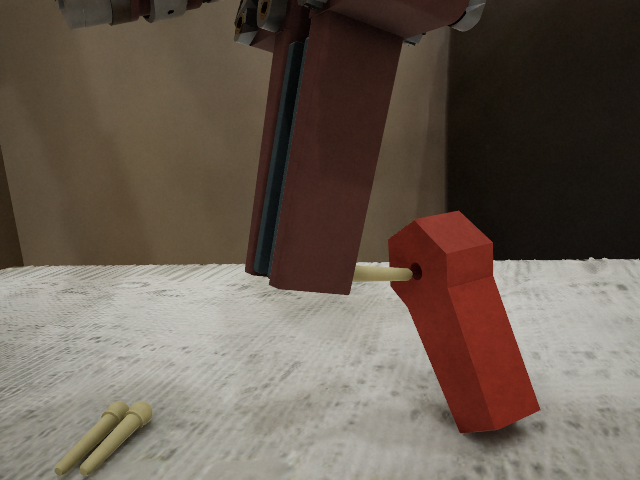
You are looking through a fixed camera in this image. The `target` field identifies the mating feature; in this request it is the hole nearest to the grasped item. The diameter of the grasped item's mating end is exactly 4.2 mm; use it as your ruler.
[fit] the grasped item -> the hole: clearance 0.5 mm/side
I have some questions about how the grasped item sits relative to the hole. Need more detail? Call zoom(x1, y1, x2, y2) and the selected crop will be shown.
zoom(320, 240, 440, 360)
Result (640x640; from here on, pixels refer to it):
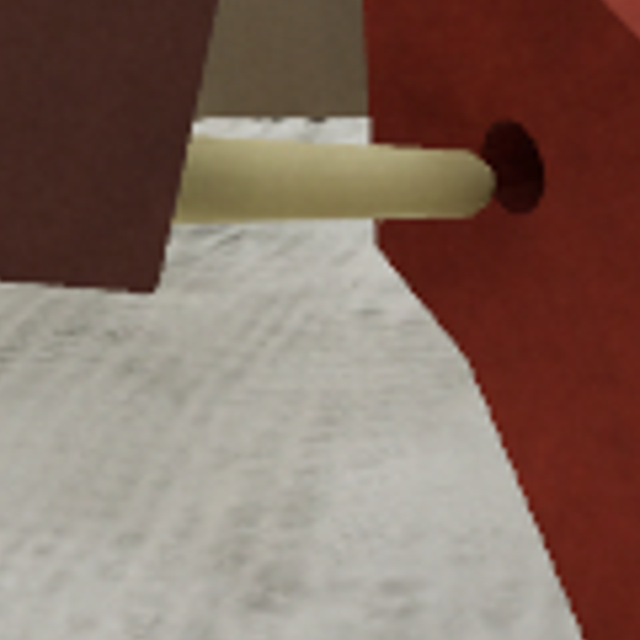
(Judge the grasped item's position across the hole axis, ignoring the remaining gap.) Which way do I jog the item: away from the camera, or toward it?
toward
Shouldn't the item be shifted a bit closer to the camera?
Yes
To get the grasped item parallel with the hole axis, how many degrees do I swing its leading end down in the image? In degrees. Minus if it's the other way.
-13
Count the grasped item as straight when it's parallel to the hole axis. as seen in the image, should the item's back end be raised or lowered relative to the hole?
it should be lowered.
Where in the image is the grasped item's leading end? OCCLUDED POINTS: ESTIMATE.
(481, 184)
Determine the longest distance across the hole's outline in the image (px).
98
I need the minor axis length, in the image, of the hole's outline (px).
59
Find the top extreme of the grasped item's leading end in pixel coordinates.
(479, 151)
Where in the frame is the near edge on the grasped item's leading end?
(500, 179)
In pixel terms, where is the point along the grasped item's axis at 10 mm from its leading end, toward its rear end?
(318, 181)
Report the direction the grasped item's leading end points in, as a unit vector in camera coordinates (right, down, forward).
[0.91, 0.04, 0.41]
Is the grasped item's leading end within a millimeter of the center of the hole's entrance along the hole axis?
yes
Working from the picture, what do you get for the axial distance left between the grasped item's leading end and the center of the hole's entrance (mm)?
0.8
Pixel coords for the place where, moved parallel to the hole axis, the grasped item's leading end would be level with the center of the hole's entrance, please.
(493, 181)
